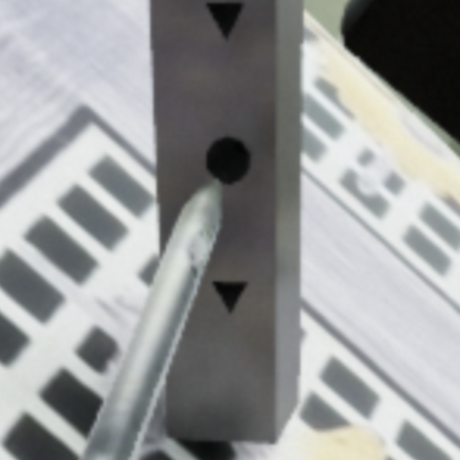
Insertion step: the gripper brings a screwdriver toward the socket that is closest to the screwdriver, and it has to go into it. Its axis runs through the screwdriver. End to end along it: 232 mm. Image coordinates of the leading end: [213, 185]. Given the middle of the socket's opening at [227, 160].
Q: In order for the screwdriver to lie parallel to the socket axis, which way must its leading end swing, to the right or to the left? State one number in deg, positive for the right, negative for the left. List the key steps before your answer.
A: Leading end at [213, 185]
50 mm back along its center line: [158, 312]
If it were straight, that would be at [122, 291]
The difference has a component of 36.5 px to the right
At about 6.95 px/mm, that's 36.5 / 6.95 = 5.3 mm
Its tail end leans asin(5.3 / 50) = 6° that way, so its leading end points to the left
=> +6

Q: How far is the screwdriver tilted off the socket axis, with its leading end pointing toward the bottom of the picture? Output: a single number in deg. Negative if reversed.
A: -3

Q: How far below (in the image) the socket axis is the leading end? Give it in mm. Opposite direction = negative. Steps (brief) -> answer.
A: Leading end at [213, 185], socket at [227, 160]
Gap along the axis ≈ 4.3 mm
Pushed straight in, it lands at [220, 177]
Its miss has a component of 17.3 px toward the bottom of the picture
Scale that way ≈ 6.44 px/mm
Offset = 17.3 / 6.44 = 2.7 mm
=> +2.7

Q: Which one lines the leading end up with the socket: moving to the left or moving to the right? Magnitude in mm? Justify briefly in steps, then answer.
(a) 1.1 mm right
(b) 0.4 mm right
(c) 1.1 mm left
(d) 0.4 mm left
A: Leading end at [213, 185], socket at [227, 160]
Gap along the axis ≈ 4.3 mm
Pushed straight in, it lands at [220, 177]
Its miss has a component of 6.4 px to the left
Scale that way ≈ 6.05 px/mm
Offset = 6.4 / 6.05 = 1.1 mm
=> a

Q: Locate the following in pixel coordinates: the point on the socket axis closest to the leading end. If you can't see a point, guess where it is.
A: [221, 168]
